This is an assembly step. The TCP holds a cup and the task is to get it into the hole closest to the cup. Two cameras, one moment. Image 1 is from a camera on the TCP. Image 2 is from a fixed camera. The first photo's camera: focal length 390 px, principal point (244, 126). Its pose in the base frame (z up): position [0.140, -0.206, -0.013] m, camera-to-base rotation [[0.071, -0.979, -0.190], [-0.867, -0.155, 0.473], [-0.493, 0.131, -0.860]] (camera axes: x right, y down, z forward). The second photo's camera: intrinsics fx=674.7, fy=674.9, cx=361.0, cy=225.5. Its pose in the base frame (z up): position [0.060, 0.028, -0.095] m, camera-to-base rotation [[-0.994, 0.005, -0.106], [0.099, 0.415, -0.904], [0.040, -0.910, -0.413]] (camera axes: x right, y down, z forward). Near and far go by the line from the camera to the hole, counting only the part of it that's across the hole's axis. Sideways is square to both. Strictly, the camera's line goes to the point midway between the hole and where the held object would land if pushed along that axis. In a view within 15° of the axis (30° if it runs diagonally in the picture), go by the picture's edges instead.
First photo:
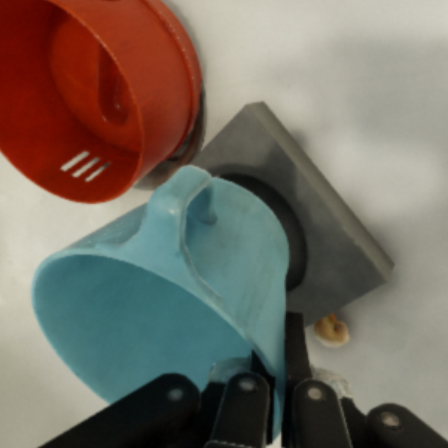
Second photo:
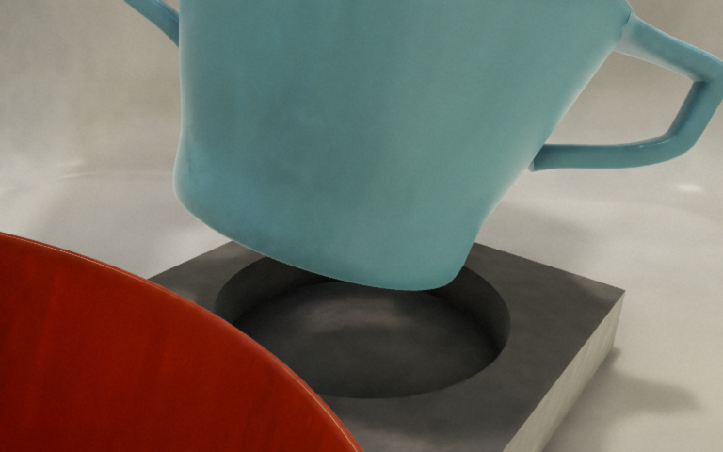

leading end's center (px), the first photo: (221, 233)
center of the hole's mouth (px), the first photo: (241, 241)
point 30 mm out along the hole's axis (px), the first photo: (209, 265)
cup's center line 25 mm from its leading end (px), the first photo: (198, 272)
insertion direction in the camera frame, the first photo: [0.49, -0.13, 0.86]
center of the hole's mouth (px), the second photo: (362, 304)
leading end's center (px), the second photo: (314, 233)
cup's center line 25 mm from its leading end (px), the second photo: (348, 132)
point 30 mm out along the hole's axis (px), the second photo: (367, 193)
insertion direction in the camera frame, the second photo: [-0.04, 0.91, 0.41]
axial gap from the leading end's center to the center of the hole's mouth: 20.1 mm
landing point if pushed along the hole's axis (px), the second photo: (314, 306)
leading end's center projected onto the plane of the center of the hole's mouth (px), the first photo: (242, 219)
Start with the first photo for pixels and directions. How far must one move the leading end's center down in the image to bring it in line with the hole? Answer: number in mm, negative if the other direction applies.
9.0
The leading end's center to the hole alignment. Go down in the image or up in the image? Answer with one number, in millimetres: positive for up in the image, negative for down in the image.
-9.0
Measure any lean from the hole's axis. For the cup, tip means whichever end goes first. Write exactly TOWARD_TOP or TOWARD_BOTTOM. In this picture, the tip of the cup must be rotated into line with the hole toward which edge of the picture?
TOWARD_BOTTOM
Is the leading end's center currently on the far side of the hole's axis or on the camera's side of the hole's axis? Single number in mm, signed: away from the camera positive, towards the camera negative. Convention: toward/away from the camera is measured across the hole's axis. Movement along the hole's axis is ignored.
-8.2
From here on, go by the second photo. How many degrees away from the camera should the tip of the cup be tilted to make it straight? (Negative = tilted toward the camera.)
11°
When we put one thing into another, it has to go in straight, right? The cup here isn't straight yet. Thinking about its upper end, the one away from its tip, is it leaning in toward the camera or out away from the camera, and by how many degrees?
Out away from the camera, 11 degrees.
